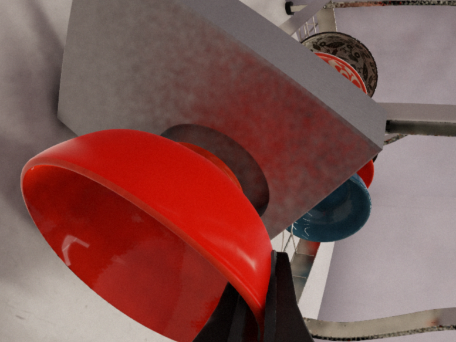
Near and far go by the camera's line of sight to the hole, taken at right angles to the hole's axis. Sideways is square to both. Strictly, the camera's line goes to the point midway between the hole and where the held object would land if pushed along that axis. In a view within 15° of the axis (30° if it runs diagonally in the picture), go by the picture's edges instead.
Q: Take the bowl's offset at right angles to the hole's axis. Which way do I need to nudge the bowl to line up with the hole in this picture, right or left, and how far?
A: Right, 2.9 mm

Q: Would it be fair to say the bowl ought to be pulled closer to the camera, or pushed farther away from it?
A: pulled

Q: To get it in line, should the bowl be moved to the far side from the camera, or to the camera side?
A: To the camera side, 2.7 mm.

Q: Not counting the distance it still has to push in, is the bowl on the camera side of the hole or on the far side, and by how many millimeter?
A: On the far side, 2.7 mm.
